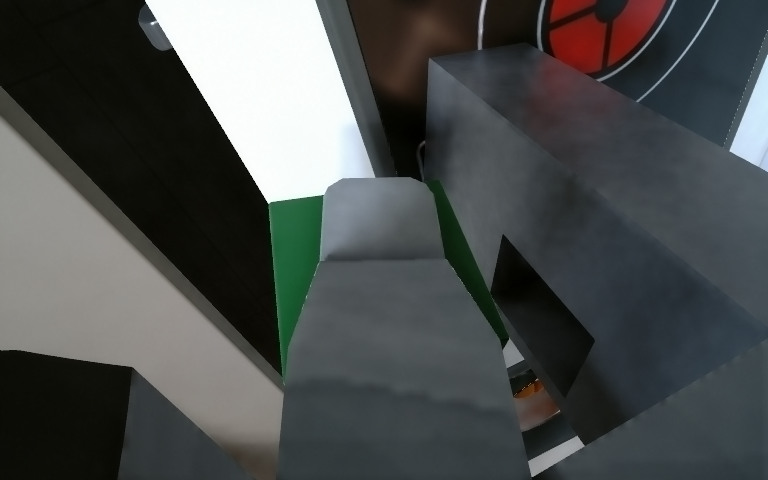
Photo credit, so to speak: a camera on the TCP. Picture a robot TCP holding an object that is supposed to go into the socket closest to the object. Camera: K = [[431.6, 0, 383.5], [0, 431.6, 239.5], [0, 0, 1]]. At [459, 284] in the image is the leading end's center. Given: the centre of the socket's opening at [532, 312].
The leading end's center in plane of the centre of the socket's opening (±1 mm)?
No
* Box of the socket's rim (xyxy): [489, 233, 595, 398]
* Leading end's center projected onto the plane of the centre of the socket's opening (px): [568, 251]
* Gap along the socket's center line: 2.78 cm

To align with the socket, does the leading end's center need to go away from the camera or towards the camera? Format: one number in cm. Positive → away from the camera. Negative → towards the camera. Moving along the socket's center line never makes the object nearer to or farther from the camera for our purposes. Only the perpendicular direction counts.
2.53

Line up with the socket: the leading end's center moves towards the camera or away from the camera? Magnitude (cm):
Away, 2.53 cm

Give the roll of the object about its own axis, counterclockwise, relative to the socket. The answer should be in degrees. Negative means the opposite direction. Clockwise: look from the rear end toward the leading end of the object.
-9

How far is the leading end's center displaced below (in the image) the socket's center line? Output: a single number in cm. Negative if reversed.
-1.16

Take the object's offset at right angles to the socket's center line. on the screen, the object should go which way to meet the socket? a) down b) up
a
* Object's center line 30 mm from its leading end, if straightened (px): [322, 326]

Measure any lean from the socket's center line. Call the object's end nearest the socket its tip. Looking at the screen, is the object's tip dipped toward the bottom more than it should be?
Yes

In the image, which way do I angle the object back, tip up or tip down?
Tip up
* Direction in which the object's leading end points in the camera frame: [0.97, -0.15, 0.17]

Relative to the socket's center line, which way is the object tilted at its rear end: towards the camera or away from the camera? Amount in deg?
Away, 3 degrees
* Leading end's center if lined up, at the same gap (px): [442, 343]
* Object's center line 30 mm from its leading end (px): [318, 309]
